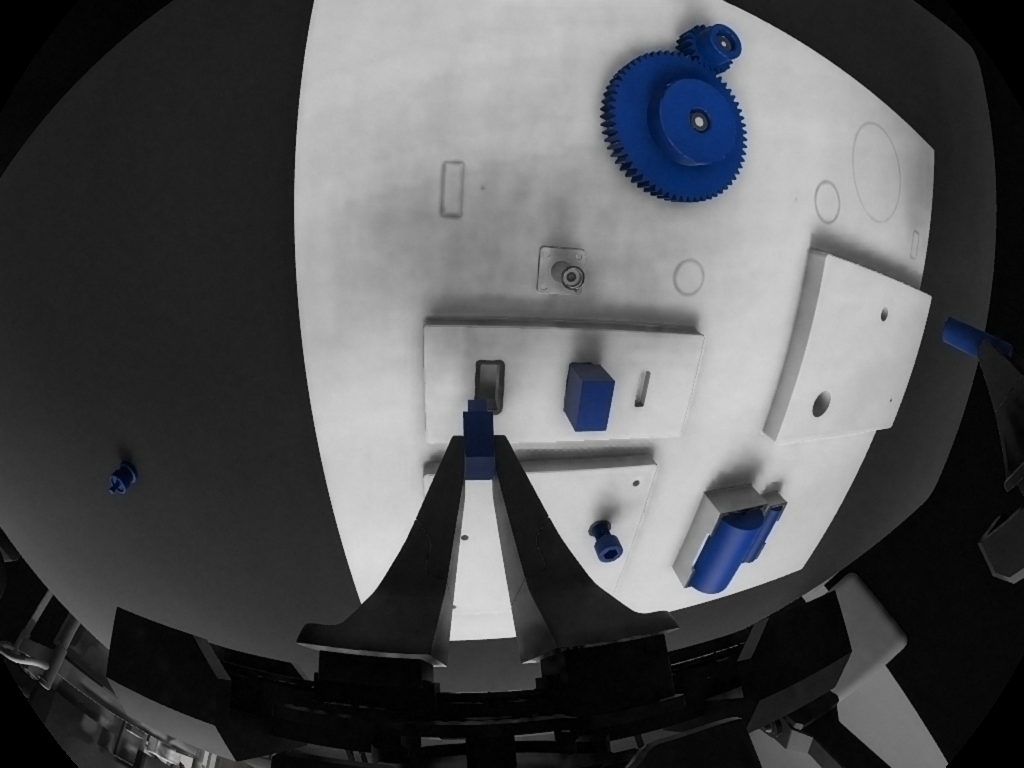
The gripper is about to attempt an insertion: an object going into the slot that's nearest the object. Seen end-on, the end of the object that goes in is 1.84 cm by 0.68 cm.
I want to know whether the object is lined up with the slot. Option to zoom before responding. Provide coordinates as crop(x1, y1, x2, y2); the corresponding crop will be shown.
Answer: crop(410, 350, 580, 520)
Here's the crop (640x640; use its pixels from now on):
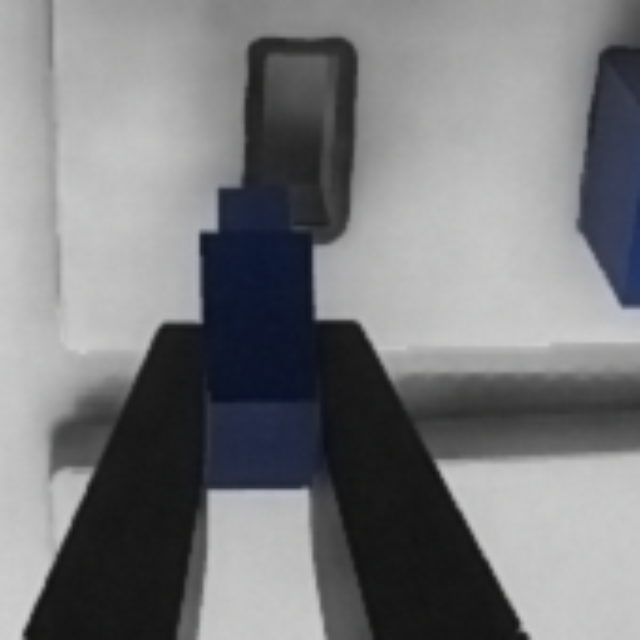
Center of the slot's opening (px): (298, 143)
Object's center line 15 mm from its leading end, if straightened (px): (263, 350)

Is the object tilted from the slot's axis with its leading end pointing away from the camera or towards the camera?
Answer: Towards
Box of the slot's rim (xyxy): [258, 53, 340, 228]
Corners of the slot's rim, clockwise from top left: (264, 53), (340, 54), (330, 227), (258, 228)

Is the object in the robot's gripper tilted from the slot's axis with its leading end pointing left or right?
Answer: Right

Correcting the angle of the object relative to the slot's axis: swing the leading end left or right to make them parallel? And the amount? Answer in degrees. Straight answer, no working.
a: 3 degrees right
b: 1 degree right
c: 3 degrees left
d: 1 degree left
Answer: c
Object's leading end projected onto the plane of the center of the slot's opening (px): (246, 215)
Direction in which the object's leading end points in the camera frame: [-0.10, -0.48, 0.87]
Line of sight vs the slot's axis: 25 degrees
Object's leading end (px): (253, 267)
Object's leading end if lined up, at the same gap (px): (308, 191)

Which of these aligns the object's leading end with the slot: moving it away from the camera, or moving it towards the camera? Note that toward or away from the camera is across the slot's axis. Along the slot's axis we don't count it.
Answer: Towards

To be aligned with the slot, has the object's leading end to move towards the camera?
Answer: Yes
